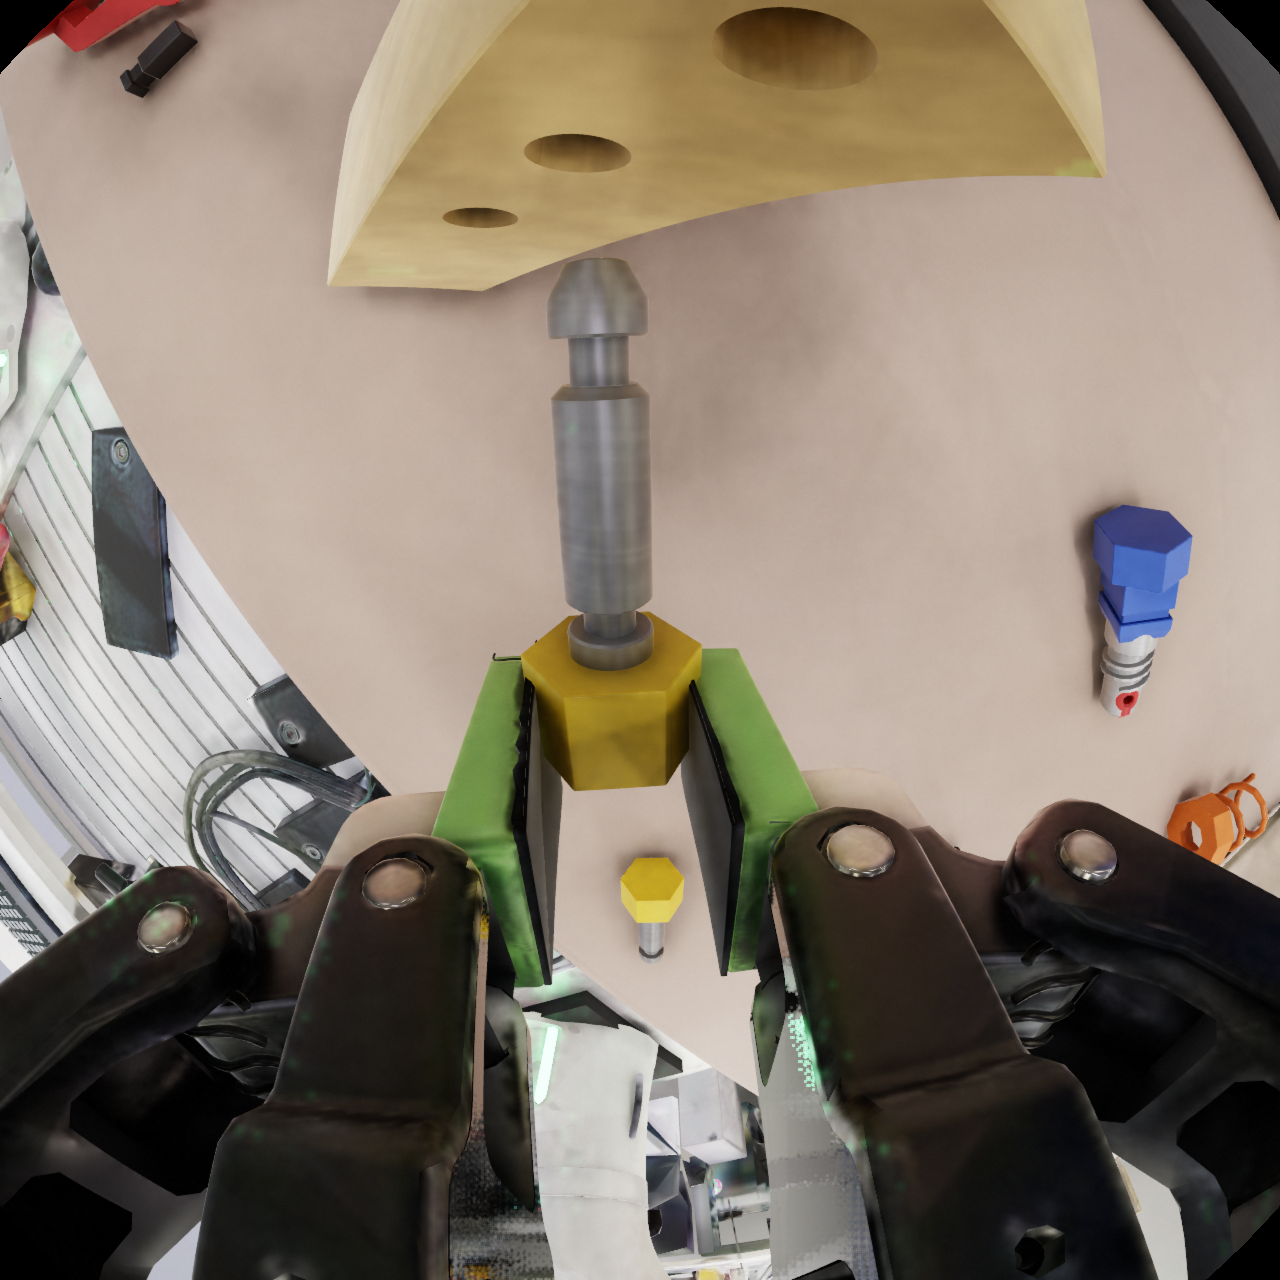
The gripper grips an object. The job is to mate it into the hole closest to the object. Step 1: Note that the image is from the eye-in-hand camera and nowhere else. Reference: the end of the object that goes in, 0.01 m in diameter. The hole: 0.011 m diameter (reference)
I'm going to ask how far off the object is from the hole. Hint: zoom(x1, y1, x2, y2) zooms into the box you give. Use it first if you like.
zoom(250, 0, 930, 680)
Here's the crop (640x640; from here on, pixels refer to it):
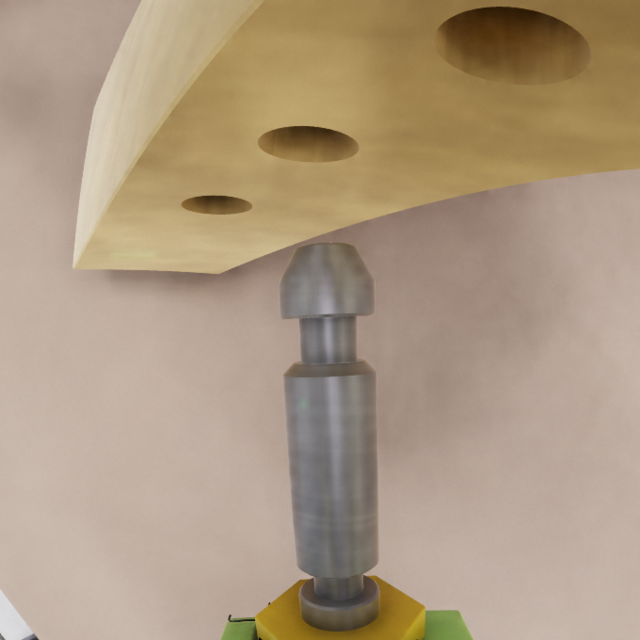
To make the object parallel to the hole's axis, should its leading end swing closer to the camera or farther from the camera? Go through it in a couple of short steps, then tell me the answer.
If it were straight, the object would be seen about 77° from end-on
It's seen about 82° from end-on
Its back end leans 82 - 77 = 5° farther from the camera, so its leading end points closer to the camera
Answer: farther
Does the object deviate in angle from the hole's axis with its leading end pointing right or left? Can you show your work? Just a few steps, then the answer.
Leading end at x=325, y=245
30 mm back along its center line: x=335, y=512
If it were straight, that would be at x=305, y=520
The difference has a component of 30.3 px right
At about 8.84 px/mm, that's 30.3 / 8.84 = 3.4 mm
Its back end leans asin(3.4 / 30) = 7° that way, so its leading end points left
Answer: left
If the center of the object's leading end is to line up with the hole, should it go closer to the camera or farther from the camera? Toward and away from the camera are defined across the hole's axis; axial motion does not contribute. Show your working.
Leading end at x=325, y=245, hole at x=308, y=145
Gap along the axis ≈ 12.9 mm
Pushed straight in, it lands at x=336, y=138
Its miss has a component of 9.2 px closer to the camera
Scale that way ≈ 3.37 px/mm
Offset = 9.2 / 3.37 = 2.7 mm
Answer: farther
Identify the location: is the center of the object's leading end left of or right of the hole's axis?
right
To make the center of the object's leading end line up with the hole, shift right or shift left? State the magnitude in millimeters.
left, 2.9 mm
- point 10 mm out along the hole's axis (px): x=299, y=225
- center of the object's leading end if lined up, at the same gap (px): x=297, y=249
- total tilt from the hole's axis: 8°
